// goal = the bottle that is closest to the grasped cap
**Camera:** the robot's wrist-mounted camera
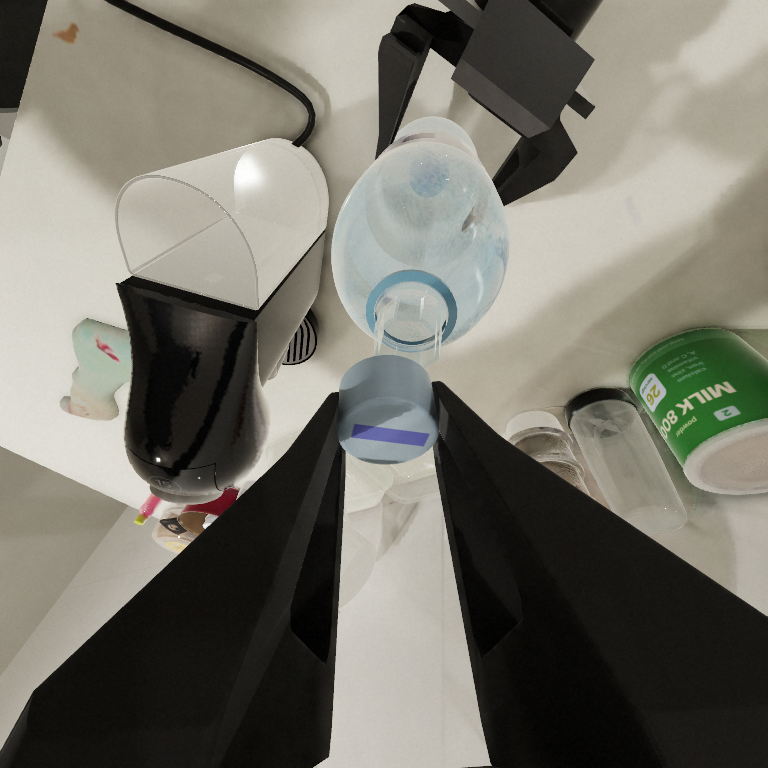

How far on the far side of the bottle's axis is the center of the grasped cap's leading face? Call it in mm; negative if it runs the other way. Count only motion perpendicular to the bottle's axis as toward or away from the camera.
9
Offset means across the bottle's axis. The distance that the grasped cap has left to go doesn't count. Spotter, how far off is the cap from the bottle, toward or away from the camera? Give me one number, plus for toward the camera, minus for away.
-9 mm
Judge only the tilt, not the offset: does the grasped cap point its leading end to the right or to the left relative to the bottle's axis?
left
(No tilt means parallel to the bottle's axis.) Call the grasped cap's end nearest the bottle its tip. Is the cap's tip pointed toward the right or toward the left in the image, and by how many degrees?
Toward the left, 9°
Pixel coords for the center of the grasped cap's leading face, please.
(385, 392)
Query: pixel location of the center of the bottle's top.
(406, 346)
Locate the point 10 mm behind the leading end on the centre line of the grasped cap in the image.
(387, 416)
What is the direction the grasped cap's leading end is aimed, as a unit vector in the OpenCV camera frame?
[-0.04, -0.66, 0.75]
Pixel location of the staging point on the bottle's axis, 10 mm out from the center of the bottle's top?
(404, 365)
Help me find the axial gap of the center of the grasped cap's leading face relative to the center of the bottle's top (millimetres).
13
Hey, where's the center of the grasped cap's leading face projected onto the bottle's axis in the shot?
(403, 372)
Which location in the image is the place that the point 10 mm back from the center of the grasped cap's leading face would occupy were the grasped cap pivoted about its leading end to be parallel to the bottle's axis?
(381, 416)
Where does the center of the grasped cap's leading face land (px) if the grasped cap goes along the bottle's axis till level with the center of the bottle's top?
(390, 365)
